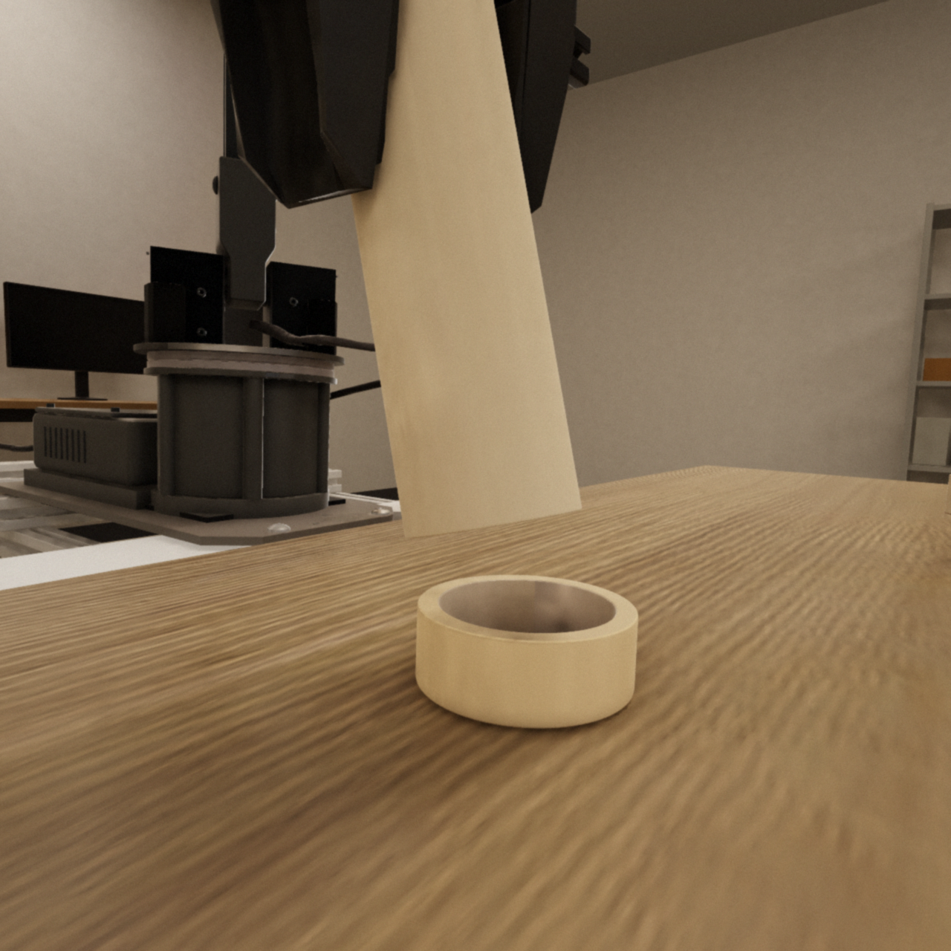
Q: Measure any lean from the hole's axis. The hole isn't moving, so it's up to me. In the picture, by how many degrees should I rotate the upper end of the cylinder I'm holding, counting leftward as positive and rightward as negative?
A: -12°
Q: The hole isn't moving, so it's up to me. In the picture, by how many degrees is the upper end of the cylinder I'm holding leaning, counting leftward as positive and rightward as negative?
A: 12°
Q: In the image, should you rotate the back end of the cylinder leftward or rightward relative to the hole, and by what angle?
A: Rightward, 12°
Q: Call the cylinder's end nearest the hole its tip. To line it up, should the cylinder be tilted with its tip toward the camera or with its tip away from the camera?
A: Tilt it 8° with its tip away from the camera.
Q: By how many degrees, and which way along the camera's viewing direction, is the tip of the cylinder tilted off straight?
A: 8° toward the camera
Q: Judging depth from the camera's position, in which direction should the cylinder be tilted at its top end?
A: Toward the camera's position
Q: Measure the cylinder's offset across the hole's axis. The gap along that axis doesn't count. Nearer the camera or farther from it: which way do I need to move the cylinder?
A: Farther from it.
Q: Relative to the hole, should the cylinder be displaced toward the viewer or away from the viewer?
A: Away from the viewer
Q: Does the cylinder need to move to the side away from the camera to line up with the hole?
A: Yes
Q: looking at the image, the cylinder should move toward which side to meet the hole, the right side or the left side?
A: the right side
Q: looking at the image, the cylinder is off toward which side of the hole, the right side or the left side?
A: the left side
